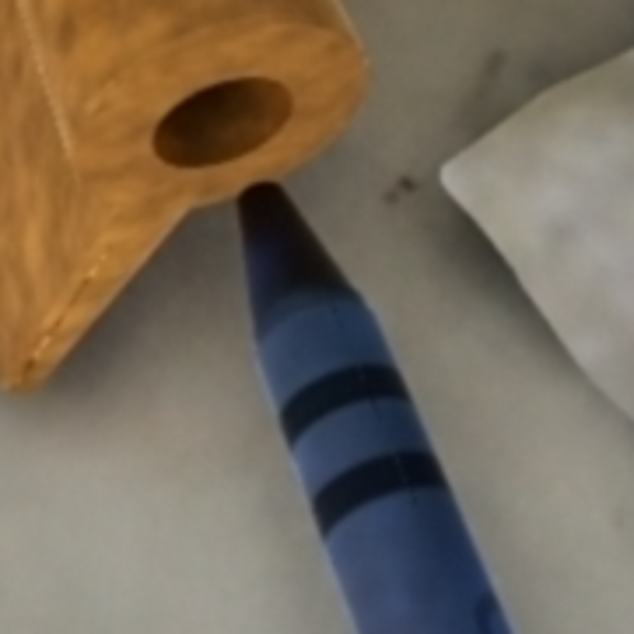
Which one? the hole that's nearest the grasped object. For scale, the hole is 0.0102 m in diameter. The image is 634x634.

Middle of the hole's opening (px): (223,124)
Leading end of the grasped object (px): (258,195)
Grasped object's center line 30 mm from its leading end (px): (418,595)
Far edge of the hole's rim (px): (237,158)
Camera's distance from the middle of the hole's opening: 9.2 cm
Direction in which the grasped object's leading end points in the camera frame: [-0.30, -0.78, 0.55]
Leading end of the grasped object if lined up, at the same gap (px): (253,199)
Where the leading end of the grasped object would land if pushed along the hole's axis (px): (228,120)
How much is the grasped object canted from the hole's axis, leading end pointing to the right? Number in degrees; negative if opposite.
0
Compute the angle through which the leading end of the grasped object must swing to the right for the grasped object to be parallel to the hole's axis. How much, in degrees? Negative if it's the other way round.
0
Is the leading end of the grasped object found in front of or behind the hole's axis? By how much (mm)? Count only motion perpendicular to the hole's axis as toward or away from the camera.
0 mm
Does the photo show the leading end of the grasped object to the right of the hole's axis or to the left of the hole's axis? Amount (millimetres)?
0 mm
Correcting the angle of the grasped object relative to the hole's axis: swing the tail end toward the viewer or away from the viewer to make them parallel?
Away
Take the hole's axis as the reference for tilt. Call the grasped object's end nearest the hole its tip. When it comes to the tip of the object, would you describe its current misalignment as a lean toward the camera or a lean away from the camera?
Away
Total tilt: 12°
